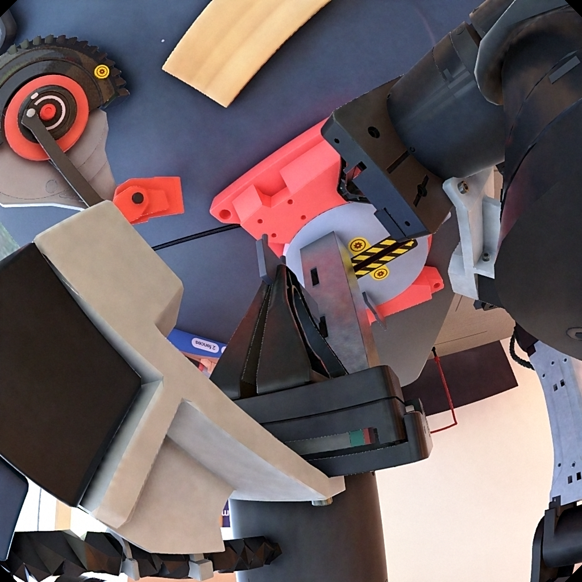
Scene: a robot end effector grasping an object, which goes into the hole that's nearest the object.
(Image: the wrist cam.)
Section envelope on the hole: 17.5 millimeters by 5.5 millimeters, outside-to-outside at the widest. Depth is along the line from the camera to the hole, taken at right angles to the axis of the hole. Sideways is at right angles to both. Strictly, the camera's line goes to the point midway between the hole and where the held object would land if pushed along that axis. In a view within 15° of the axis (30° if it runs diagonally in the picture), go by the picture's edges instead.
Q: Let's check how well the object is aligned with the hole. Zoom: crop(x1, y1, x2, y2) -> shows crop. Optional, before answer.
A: crop(280, 280, 380, 380)
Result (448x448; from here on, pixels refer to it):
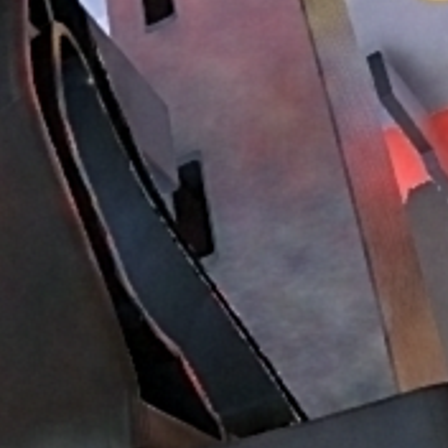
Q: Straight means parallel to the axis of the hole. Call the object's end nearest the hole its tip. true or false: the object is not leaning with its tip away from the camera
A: false
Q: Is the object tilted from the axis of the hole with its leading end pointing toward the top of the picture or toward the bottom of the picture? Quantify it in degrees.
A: 2.9° down
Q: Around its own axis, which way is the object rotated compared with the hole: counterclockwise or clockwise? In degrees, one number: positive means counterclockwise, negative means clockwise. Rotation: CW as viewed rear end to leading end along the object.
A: -1.0
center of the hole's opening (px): (190, 210)
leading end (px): (163, 152)
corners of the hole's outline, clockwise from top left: (168, 170), (199, 157), (214, 253), (182, 266)
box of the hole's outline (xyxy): [168, 157, 214, 266]
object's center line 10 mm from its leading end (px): (132, 118)
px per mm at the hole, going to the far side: 5.0
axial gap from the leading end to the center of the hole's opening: 11.6 mm
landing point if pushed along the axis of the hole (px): (201, 187)
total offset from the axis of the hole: 4.0 mm
